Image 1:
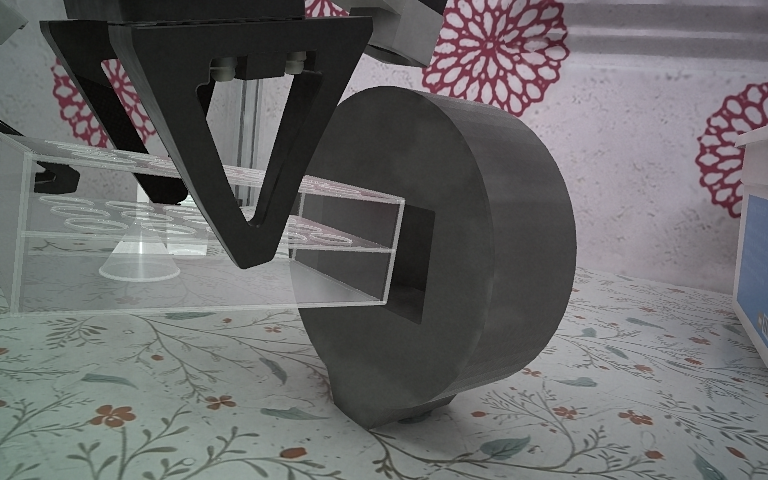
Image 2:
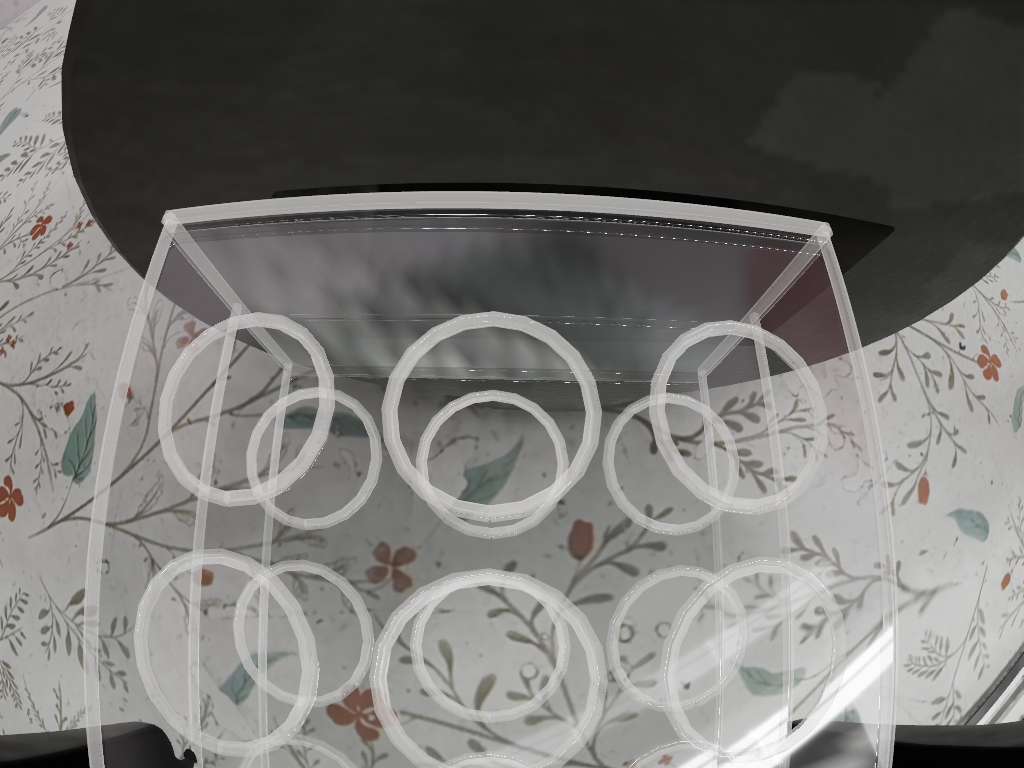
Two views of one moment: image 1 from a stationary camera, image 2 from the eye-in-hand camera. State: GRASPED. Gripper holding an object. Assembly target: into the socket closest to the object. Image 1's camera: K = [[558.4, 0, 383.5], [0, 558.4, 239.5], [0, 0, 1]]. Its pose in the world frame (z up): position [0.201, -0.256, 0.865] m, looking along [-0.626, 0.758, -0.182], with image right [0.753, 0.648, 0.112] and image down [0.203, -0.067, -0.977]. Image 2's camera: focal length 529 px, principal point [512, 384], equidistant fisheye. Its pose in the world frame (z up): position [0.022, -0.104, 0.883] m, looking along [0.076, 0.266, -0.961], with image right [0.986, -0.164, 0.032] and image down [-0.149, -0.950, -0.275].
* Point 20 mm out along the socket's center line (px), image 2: [594, 419]
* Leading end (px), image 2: [495, 300]
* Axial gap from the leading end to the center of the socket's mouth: 5 mm
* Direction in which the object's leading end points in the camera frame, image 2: [0.01, -0.94, 0.35]
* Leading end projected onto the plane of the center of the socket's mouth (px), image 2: [495, 269]
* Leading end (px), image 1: [343, 233]
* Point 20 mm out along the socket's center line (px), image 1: [331, 249]
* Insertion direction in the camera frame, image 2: [0.00, -0.96, 0.28]
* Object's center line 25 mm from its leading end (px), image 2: [491, 487]
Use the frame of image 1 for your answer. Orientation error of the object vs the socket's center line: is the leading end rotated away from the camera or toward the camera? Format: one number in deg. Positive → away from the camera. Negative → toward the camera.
+1
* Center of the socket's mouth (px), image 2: [587, 284]
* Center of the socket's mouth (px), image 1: [368, 248]
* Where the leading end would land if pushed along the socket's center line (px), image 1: [351, 233]
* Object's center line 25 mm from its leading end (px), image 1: [296, 230]
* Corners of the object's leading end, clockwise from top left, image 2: [161, 208], [833, 220], [703, 369], [287, 362]
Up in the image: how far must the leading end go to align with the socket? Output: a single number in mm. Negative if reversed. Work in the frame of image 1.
-7
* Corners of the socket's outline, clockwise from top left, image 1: [324, 184], [435, 211], [420, 325], [316, 275]
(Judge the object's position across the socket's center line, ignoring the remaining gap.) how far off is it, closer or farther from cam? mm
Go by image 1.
farther, 12 mm
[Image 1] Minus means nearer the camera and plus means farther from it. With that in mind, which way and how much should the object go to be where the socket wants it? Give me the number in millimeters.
-12 mm
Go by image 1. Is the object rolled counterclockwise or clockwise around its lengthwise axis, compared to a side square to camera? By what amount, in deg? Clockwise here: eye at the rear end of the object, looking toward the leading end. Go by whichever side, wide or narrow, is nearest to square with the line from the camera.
Clockwise, 9°
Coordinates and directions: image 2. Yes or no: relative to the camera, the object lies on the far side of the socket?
No
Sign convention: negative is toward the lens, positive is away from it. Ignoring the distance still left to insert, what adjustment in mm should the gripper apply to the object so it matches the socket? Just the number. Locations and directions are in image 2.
5
